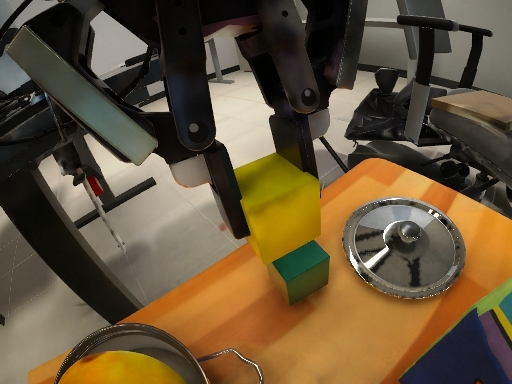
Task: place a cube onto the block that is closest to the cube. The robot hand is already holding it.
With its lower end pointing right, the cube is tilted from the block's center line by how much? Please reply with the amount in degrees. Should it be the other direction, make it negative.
1
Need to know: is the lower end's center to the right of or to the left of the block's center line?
Left
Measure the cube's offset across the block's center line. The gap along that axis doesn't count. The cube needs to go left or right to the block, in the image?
Right
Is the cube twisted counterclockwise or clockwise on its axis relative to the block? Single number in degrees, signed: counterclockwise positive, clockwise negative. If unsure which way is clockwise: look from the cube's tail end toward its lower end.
0
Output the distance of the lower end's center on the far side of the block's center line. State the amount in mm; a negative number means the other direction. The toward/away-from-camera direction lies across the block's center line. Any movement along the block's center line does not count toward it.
-11.2
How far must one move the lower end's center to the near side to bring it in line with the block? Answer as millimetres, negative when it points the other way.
-11.2
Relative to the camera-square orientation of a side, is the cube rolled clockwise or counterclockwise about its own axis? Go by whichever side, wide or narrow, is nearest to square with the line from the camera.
Counterclockwise
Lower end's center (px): (276, 229)
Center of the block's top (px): (294, 251)
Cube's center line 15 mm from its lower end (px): (271, 204)
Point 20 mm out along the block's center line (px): (292, 227)
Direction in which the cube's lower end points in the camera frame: [0.19, 0.80, 0.57]
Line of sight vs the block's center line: 39°
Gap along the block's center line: 31.5 mm
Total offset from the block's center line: 13.6 mm
